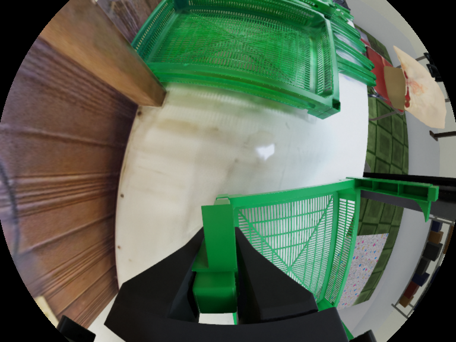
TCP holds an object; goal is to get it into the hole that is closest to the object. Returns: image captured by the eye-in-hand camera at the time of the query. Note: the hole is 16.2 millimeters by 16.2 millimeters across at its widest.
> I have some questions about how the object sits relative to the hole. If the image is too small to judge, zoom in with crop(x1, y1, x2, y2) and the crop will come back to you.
crop(190, 160, 290, 260)
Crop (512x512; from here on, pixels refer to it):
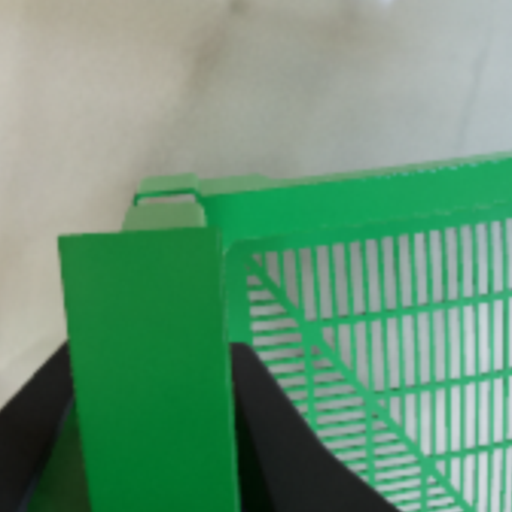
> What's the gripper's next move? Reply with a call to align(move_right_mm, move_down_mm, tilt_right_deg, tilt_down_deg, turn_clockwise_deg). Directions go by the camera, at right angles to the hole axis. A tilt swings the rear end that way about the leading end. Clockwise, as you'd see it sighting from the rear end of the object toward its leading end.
align(-0.2, -0.2, 0, 1, -2)
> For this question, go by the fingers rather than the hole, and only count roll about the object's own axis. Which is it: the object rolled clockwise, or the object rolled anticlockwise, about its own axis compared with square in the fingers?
anticlockwise
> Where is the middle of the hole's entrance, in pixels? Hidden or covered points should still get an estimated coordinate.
(169, 224)
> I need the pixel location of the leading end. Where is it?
(169, 230)
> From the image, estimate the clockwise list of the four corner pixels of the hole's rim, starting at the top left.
(136, 198), (195, 192), (201, 249), (143, 254)
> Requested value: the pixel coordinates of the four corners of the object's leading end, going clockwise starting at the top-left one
(138, 204), (196, 200), (200, 256), (142, 260)
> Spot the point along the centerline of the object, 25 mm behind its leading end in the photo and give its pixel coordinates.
(167, 253)
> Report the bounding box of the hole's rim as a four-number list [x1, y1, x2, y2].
[136, 192, 201, 254]
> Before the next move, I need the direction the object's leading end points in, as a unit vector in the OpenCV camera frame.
[-0.01, -0.01, 1.00]
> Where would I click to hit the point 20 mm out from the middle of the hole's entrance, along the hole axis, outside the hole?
(167, 242)
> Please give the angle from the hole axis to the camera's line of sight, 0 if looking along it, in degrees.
13°
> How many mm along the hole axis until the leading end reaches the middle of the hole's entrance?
Unclear from nearly end-on: roughly 0 to 18 mm. A side view would help.
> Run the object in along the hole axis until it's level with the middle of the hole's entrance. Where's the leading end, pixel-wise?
(170, 224)
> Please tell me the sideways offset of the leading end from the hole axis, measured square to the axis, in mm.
0 mm
